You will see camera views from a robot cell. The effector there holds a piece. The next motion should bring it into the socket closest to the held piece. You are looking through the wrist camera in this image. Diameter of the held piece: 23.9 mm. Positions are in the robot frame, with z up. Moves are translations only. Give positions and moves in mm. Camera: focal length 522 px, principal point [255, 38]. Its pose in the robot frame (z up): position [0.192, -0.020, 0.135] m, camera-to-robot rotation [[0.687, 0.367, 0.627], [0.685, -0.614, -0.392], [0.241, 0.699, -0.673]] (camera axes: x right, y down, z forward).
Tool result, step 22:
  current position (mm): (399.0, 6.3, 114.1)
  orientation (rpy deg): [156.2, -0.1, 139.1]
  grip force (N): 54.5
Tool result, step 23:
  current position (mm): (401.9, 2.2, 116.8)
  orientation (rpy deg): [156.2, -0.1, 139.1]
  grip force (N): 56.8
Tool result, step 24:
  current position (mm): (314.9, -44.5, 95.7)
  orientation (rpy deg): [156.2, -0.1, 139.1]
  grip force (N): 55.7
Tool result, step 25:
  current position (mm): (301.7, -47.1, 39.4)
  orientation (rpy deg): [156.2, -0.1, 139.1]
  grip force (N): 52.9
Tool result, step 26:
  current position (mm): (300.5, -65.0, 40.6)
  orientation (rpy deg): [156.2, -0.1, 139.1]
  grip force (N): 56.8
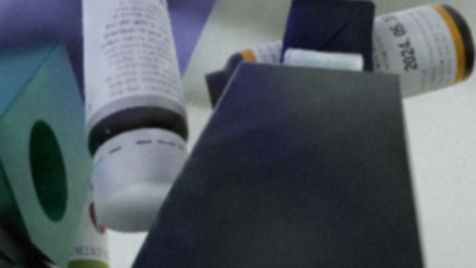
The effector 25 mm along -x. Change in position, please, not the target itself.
(-25.0, 0.0, 0.0)

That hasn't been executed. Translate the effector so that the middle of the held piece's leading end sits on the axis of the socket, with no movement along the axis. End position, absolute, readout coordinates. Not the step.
(302.4, -66.6, 46.8)
